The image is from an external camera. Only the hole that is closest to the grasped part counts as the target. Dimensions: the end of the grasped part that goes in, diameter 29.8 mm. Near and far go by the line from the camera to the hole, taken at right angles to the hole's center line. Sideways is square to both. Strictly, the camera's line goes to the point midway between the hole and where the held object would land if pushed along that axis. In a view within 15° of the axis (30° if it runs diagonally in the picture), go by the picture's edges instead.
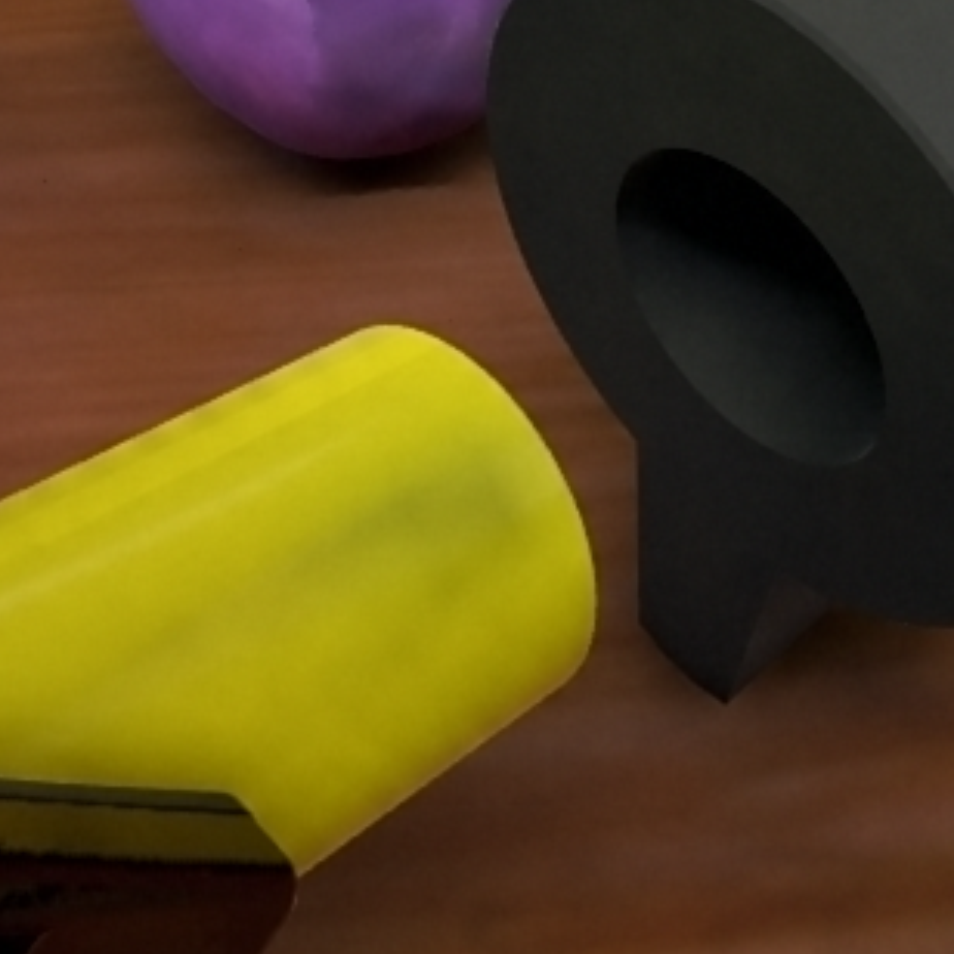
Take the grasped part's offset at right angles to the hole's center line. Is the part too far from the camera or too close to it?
Too close to the camera, by 1.5 mm.
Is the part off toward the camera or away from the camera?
toward the camera
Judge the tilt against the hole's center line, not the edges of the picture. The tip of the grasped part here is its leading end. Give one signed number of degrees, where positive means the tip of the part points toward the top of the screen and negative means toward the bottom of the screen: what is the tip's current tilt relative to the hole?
-6
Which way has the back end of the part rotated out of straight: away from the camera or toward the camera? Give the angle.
Toward the camera, 12°
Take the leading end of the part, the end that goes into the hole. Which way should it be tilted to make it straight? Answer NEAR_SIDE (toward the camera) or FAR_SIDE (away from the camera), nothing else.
NEAR_SIDE
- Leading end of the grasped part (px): (454, 510)
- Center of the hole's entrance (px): (744, 312)
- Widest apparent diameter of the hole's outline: 373 px
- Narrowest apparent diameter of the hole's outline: 188 px
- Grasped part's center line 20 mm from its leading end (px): (216, 651)
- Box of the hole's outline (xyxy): [615, 148, 886, 465]
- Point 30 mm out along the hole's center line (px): (464, 524)
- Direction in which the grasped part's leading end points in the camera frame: [0.61, -0.34, 0.72]
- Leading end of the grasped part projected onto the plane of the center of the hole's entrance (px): (742, 294)
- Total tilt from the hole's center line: 13 degrees
